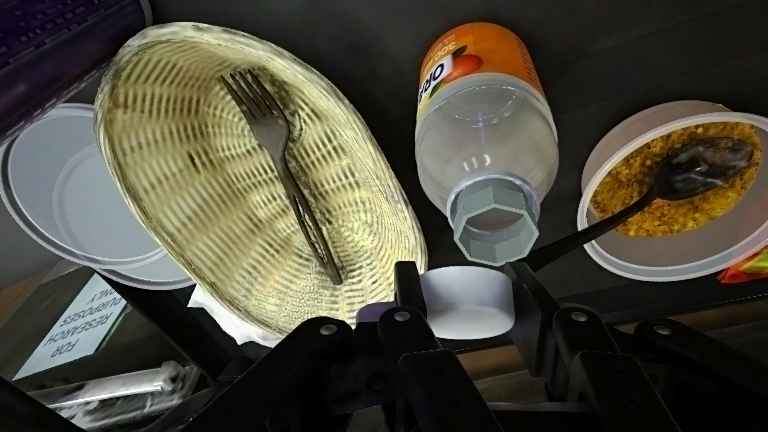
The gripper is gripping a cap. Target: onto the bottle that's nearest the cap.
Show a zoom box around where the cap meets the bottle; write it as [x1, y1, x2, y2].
[340, 160, 590, 410]
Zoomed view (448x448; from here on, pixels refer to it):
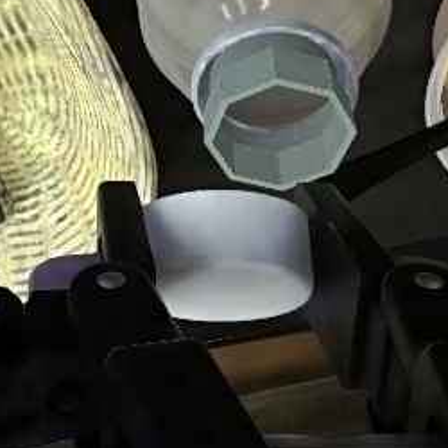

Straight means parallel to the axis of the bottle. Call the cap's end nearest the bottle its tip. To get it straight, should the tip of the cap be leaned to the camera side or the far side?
Lean it 21° to the far side.

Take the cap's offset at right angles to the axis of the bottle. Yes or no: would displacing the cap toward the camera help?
Yes

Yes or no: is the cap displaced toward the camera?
No

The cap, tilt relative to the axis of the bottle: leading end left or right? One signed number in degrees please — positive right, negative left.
+3

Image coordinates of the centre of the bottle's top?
[280, 138]

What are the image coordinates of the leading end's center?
[217, 225]

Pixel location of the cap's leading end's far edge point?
[225, 256]

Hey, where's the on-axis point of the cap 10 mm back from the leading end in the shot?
[219, 276]

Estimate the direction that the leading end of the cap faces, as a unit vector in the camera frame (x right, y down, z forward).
[0.05, -0.87, 0.50]

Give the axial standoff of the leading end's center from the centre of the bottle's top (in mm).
12.9 mm

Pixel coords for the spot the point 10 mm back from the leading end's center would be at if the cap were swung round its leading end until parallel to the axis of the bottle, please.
[219, 266]

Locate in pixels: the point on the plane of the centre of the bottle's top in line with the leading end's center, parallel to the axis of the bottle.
[214, 178]
